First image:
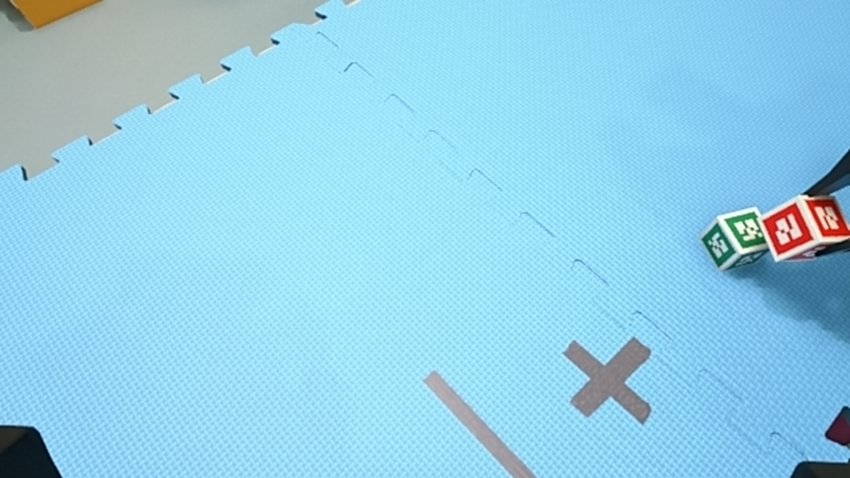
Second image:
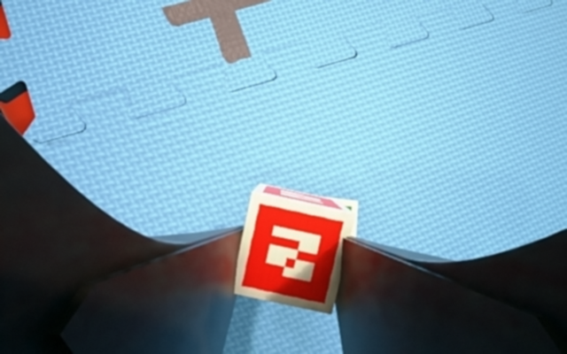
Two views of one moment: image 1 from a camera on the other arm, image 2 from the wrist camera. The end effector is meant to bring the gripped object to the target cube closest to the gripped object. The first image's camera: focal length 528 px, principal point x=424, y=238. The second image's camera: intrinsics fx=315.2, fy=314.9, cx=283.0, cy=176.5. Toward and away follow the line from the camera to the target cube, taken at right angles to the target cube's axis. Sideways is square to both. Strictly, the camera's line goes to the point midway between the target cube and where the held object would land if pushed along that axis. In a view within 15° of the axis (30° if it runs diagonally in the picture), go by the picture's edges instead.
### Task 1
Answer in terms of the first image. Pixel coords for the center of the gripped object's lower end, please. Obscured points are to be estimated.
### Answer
x=783, y=239
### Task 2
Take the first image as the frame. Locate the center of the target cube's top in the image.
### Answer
x=748, y=229
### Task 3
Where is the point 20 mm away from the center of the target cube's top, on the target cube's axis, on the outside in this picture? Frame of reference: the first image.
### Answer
x=764, y=215
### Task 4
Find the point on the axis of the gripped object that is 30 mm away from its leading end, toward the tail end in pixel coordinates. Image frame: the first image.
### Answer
x=824, y=219
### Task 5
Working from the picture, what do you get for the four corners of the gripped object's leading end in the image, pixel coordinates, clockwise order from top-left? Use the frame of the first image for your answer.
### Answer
x=756, y=218, x=790, y=217, x=810, y=260, x=775, y=262
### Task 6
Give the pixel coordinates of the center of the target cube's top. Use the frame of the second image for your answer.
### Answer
x=324, y=230
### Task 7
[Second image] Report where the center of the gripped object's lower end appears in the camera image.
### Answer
x=290, y=230
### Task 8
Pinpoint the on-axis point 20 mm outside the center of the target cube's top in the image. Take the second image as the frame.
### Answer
x=337, y=230
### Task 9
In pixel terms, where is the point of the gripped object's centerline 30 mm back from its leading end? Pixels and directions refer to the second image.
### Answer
x=292, y=251
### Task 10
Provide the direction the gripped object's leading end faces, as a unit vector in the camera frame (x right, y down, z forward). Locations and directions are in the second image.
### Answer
[0.00, -0.06, 1.00]
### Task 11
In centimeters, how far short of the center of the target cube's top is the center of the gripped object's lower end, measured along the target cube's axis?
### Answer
2.00 cm
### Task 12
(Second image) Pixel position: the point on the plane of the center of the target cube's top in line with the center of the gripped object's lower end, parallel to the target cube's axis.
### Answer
x=282, y=230
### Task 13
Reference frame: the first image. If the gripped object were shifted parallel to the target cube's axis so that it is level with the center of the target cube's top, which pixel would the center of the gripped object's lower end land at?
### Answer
x=766, y=252
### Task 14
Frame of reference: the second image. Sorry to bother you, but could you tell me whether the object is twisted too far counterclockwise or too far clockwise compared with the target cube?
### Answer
Clockwise
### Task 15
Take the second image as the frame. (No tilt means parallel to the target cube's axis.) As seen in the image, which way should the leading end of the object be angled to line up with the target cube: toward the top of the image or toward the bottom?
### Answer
bottom
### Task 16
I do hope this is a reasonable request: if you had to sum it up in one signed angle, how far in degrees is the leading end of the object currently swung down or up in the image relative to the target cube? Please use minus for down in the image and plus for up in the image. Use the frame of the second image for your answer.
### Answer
+13.3°
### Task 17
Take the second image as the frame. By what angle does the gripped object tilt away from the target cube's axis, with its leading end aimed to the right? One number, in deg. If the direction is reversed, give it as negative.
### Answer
+8.7
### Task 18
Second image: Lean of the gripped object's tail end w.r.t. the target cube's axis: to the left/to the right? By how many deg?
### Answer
left, 8.7 deg
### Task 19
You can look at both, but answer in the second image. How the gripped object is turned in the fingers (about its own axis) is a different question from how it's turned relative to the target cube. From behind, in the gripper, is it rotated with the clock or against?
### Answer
with
